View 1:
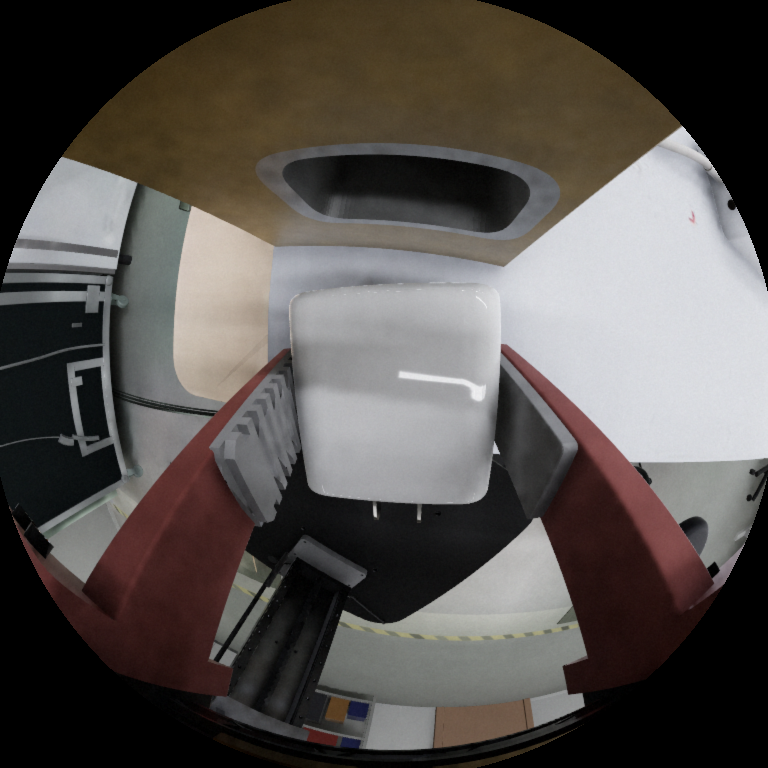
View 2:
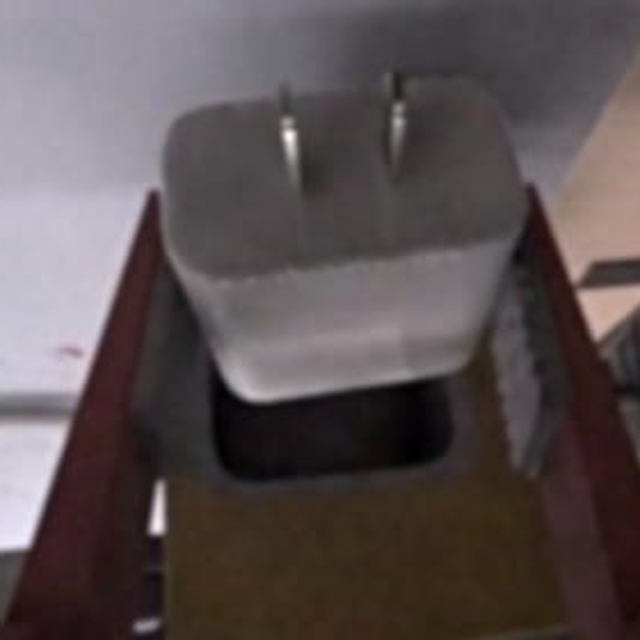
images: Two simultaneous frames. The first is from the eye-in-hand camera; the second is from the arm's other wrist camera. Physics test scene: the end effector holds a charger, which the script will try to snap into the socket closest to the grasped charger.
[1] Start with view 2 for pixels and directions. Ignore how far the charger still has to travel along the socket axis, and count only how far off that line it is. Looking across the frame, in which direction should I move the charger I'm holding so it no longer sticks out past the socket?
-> To the right.

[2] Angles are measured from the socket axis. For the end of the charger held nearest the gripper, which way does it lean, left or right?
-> left

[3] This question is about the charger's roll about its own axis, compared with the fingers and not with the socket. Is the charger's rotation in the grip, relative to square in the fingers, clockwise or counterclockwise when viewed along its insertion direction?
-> Counterclockwise

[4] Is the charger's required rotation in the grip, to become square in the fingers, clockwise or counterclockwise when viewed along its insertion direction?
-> Clockwise

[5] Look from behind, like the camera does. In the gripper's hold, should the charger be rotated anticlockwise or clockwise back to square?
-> It should be rotated clockwise by 7.6 degrees.

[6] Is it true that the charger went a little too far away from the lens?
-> Yes

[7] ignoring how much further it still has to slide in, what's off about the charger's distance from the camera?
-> it's too far

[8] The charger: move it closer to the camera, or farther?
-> Closer
